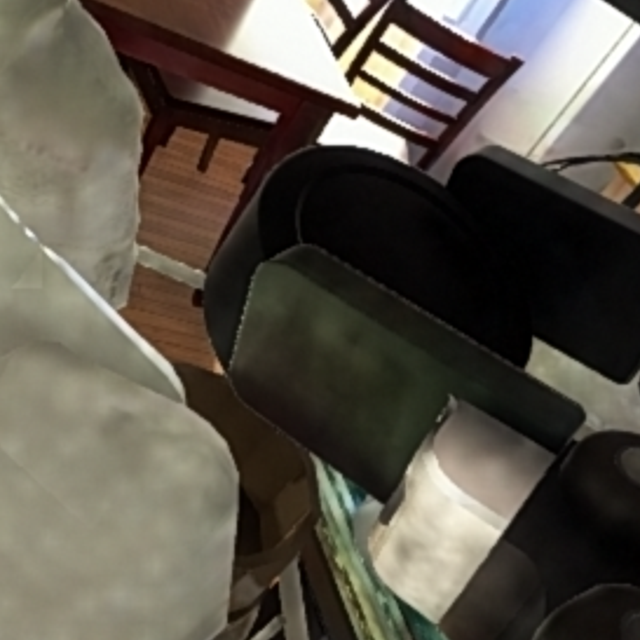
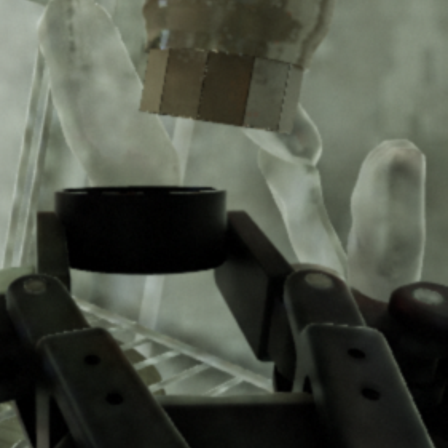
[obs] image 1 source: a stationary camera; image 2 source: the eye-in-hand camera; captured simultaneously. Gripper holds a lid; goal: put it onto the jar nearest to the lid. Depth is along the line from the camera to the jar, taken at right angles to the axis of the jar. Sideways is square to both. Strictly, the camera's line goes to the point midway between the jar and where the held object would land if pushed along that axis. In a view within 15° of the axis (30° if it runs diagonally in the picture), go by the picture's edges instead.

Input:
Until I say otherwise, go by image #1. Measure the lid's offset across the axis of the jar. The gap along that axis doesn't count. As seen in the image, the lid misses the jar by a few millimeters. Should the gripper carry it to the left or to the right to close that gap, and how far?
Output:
To the left, 3.9 mm
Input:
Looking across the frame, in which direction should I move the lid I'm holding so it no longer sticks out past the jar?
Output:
To the left.
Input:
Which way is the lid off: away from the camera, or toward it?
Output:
away
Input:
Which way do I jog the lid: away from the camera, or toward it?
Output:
toward
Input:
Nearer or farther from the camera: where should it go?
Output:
nearer
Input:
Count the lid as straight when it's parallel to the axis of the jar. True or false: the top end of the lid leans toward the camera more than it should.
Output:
True
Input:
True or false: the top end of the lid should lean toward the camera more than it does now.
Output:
False
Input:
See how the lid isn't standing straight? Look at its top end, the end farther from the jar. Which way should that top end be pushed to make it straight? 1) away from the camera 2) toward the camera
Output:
1
